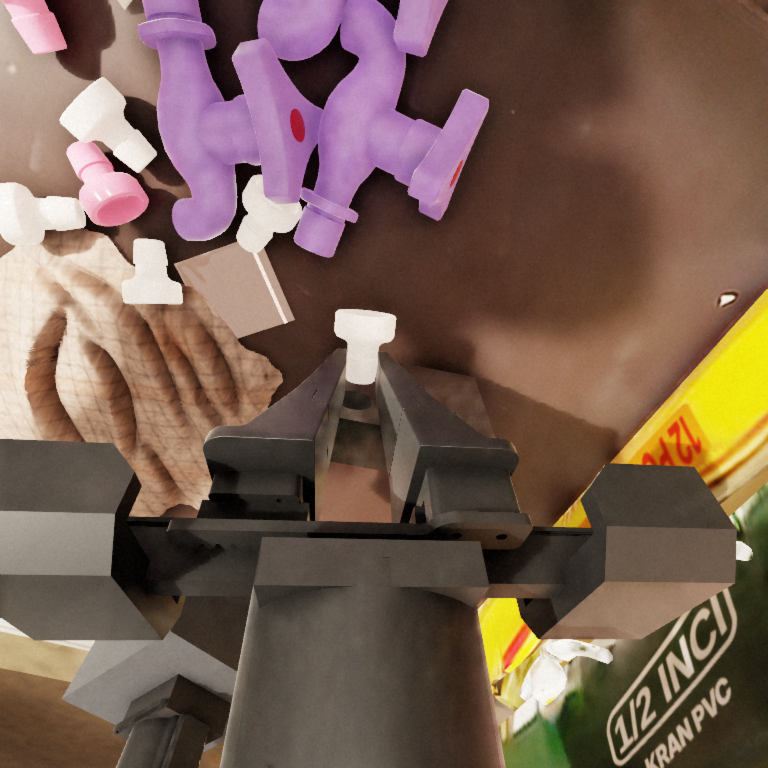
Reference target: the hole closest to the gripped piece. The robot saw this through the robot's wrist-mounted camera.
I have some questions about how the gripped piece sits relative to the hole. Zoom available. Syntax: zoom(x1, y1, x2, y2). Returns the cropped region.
zoom(280, 300, 430, 450)
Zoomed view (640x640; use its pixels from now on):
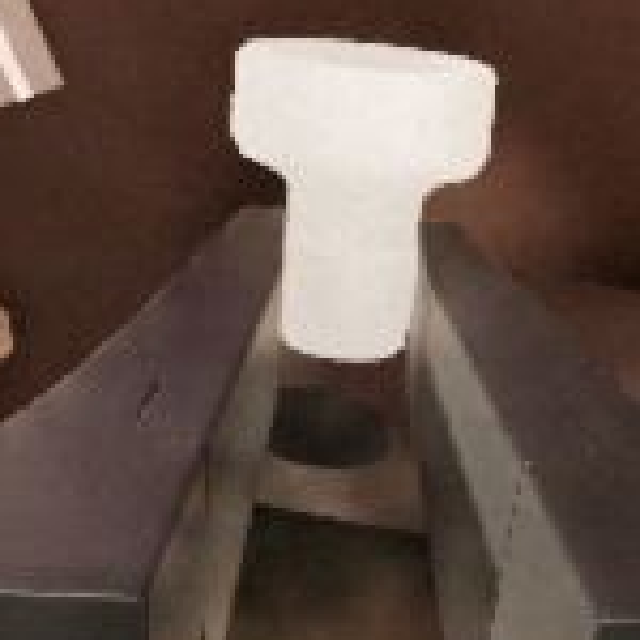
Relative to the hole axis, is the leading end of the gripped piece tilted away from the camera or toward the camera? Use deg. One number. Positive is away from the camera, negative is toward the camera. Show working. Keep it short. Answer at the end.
If it were straight, the gripped piece would be seen about 64° from end-on
It's seen about 74° from end-on
Its tail end leans 74 - 64 = 10° away from the camera, so its leading end points toward the camera
So: -10
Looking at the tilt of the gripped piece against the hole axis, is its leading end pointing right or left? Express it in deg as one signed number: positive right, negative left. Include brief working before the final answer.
Leading end at [341, 344]
20 mm back along its center line: [360, 143]
If it were straight, that would be at [375, 155]
The difference has a component of 17.4 px left
At about 10.57 px/mm, that's 17.4 / 10.57 = 1.6 mm
Its tail end leans asin(1.6 / 20) = 5° that way, so its leading end points right
So: 5
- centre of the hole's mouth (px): [318, 426]
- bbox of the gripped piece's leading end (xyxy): [279, 327, 403, 362]
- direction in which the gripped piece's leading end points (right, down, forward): [-0.10, 0.96, 0.27]
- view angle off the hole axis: 62°
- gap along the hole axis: 9.4 mm
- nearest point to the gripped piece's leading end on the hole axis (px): [333, 343]
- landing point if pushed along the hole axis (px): [326, 427]
